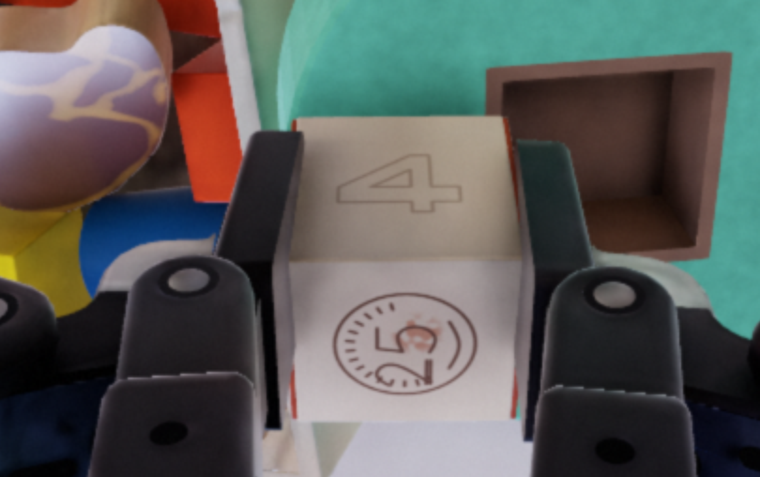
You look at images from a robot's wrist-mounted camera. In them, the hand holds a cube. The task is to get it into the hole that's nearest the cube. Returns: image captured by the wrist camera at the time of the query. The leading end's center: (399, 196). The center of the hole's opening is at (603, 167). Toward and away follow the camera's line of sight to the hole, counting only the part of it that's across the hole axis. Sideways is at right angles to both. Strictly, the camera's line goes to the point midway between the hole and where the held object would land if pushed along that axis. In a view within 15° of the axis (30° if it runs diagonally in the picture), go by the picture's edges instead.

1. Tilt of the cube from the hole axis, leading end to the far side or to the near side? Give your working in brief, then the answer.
Leading end at (399, 196)
20 mm back along its center line: (400, 292)
If it were straight, that would be at (417, 269)
The difference has a component of 16.6 px to the far side
At about 6.57 px/mm, that's 16.6 / 6.57 = 2.5 mm
Its tail end leans asin(2.5 / 20) = 7° that way, so its leading end points to the near side
=> Near side
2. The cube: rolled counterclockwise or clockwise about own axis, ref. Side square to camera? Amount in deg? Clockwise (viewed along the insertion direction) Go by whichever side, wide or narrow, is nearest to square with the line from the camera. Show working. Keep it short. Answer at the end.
Across its leading end, its midline runs from (296, 197) to (502, 196)
Square to the camera, that would run from (296, 198) to (502, 195)
So it's rolled about 0°
=> 0°
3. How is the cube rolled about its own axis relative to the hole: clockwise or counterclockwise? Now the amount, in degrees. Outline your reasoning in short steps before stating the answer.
Across its leading end, its midline runs from (296, 197) to (502, 196)
Matched to the hole, that would run from (296, 198) to (502, 195)
So it's rolled about 0°
=> 0°
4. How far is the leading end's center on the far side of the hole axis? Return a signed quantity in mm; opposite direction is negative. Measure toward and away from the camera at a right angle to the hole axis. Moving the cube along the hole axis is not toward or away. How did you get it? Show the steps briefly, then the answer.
Leading end at (399, 196), hole at (603, 167)
Gap along the axis ≈ 9.0 mm
Pushed straight in, it lands at (392, 168)
Its miss has a component of 81.3 px to the near side
Scale that way ≈ 5.8 px/mm
Offset = 81.3 / 5.8 = 14.0 mm
=> -14.0
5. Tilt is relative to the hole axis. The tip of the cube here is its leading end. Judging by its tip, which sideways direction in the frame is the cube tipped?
Right
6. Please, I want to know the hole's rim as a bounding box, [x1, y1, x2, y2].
[497, 66, 715, 263]
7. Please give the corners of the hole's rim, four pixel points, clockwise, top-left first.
(501, 81), (715, 66), (697, 247), (497, 263)
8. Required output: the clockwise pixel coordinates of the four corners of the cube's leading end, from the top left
(290, 115), (507, 114), (498, 270), (301, 271)
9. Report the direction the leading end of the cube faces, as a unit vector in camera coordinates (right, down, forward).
[0.00, -0.60, 0.80]
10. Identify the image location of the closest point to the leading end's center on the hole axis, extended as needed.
(619, 195)
